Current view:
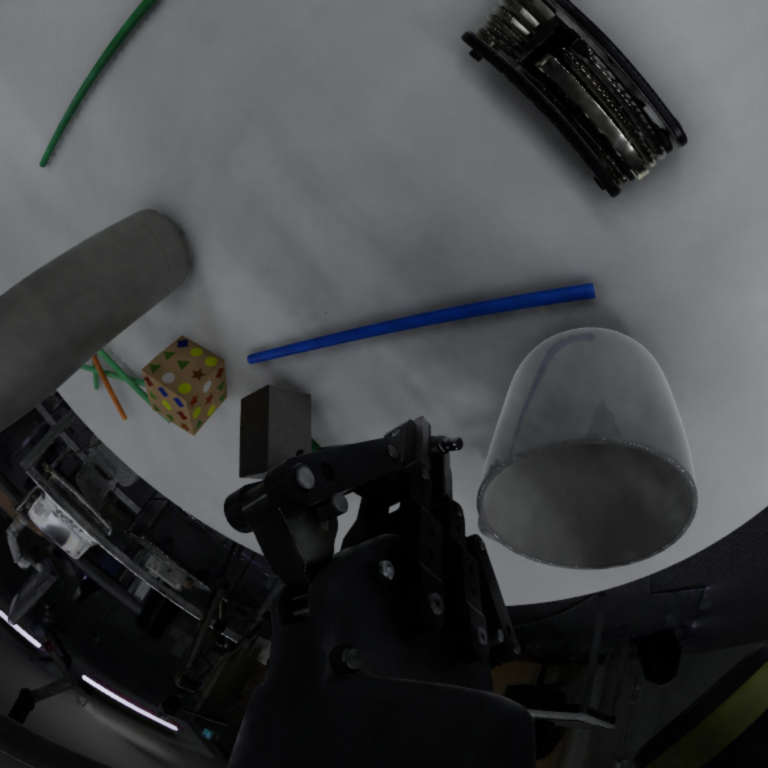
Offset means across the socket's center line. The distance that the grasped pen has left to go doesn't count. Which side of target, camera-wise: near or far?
Near.
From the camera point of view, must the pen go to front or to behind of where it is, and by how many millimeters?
To behind, 2.0 mm
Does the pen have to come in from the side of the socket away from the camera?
No
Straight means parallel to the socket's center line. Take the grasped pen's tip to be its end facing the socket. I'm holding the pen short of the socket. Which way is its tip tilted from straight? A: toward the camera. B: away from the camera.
B
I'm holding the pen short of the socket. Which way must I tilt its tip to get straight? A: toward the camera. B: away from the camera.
A
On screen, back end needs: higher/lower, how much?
Higher, 5°
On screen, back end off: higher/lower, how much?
Lower, 5°
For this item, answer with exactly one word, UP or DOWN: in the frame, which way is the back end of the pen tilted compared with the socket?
DOWN
